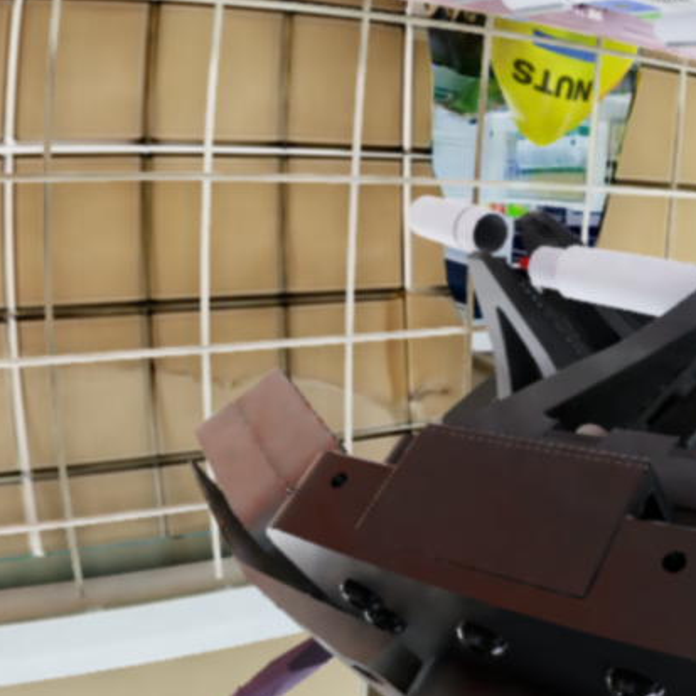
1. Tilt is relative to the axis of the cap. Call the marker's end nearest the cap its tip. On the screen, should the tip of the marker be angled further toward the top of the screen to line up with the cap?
Yes

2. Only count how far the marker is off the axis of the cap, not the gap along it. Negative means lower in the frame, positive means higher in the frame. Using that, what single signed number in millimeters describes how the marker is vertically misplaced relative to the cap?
-5 mm

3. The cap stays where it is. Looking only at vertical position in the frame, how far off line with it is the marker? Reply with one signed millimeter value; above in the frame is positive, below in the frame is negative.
-5 mm

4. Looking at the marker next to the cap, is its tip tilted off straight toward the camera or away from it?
Its tip is tilted off toward the camera.

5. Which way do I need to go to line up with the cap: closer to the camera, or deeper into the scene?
Deeper into the scene.

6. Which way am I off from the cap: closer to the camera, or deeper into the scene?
Closer to the camera.

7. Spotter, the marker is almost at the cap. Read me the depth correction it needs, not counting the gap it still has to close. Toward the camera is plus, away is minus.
-2 mm
